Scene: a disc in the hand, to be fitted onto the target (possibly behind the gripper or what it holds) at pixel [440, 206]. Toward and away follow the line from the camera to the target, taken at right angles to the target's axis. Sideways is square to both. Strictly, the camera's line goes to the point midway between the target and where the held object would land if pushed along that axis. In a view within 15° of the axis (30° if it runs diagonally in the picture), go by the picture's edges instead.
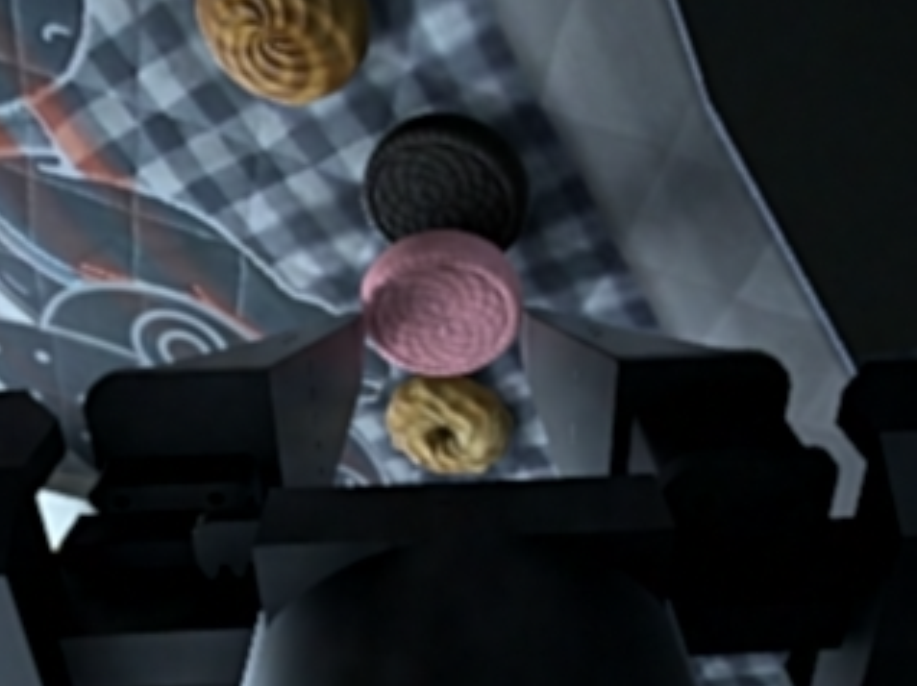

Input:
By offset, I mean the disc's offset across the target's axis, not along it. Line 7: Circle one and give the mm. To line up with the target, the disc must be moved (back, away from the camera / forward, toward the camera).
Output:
Forward, toward the camera, 19.1 mm
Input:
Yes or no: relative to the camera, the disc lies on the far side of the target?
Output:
Yes
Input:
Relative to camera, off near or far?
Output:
Far
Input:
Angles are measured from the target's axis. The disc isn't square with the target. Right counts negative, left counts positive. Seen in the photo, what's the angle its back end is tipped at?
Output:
-13.7°
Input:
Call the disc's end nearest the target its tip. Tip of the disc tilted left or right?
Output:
Left
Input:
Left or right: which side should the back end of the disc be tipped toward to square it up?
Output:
Left
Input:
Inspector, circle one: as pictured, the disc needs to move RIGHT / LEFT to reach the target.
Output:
Left
